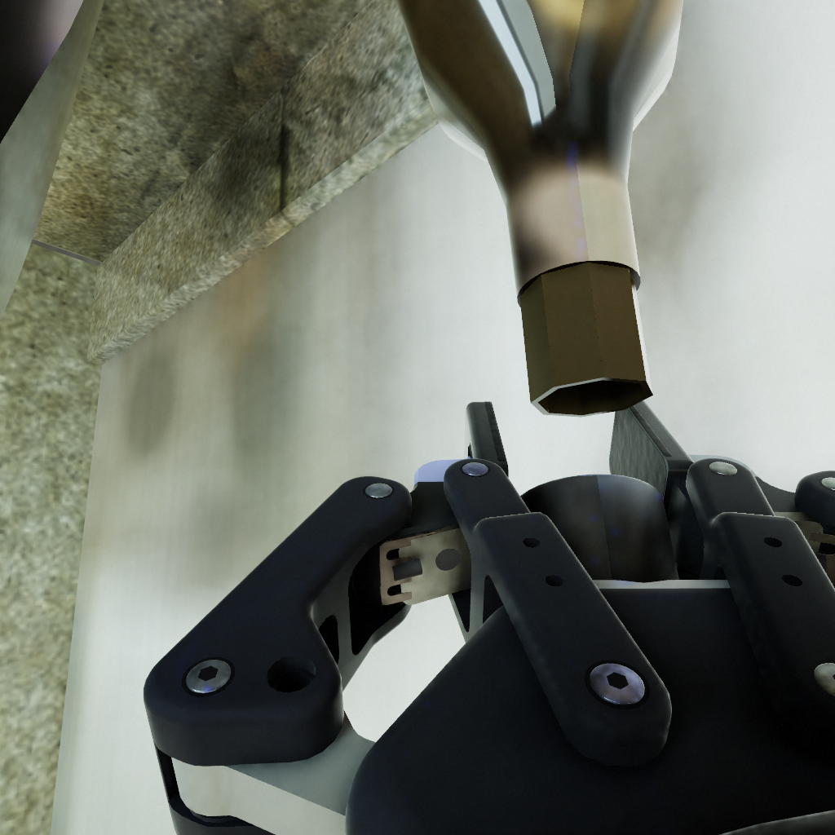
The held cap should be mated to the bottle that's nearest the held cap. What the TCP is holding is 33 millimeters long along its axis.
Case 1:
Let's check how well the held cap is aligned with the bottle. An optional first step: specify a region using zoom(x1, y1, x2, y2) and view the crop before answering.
zoom(470, 360, 780, 670)
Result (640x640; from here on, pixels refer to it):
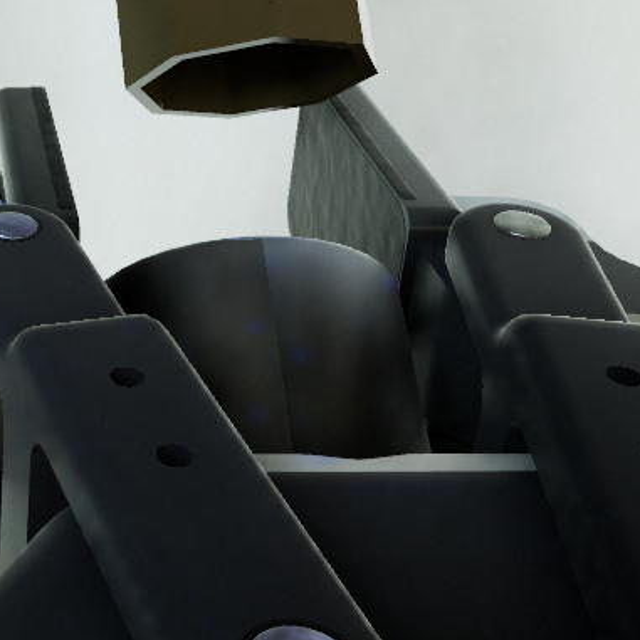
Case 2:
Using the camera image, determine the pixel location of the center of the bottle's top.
(251, 81)
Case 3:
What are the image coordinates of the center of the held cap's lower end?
(236, 295)
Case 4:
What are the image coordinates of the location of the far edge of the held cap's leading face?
(245, 348)
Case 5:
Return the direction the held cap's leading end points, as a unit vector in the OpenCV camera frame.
[0.01, -0.86, 0.51]
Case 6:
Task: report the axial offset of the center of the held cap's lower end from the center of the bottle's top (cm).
2.12
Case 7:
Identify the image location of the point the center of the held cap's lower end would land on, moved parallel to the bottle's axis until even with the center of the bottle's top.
(212, 97)
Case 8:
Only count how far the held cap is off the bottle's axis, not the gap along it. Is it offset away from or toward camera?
Away
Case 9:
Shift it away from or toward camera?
Toward
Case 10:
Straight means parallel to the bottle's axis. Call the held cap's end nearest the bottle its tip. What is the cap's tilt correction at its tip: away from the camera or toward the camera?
The tip needs 13° toward the camera.
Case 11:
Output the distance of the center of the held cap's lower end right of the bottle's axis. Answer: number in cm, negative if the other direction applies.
-0.41
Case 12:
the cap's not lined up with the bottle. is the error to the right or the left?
to the left
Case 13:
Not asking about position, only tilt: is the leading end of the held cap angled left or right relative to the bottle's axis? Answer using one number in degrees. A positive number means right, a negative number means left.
-1
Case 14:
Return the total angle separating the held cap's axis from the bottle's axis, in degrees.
13
